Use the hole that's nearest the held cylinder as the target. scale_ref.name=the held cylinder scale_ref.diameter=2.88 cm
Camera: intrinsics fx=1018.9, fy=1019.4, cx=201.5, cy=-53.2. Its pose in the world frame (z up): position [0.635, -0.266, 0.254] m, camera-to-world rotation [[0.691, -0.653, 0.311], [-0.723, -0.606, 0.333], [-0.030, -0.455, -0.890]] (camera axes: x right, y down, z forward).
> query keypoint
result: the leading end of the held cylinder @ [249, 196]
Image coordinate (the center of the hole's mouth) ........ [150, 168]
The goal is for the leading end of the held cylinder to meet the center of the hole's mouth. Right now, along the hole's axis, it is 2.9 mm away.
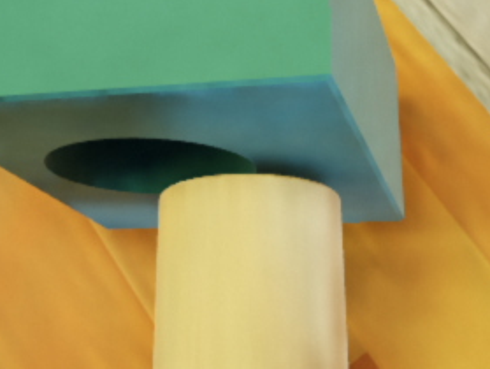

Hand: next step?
Move the held cylinder 15.9 mm left and 4.2 mm toward the camera. Then slide it straight in.
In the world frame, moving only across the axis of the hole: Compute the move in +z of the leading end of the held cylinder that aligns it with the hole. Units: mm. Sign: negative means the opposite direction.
4.9
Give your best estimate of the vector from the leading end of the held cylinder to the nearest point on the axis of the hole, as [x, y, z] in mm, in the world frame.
[-10.5, 11.7, 4.9]
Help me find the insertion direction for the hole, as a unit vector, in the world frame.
[0.74, 0.67, 0.00]
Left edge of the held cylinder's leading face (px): [159, 195]
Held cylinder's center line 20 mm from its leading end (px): [250, 329]
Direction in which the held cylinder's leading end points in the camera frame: [0.02, -0.88, 0.47]
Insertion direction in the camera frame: [0.03, -0.89, 0.45]
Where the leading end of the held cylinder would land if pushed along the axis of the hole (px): [249, 178]
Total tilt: 1°
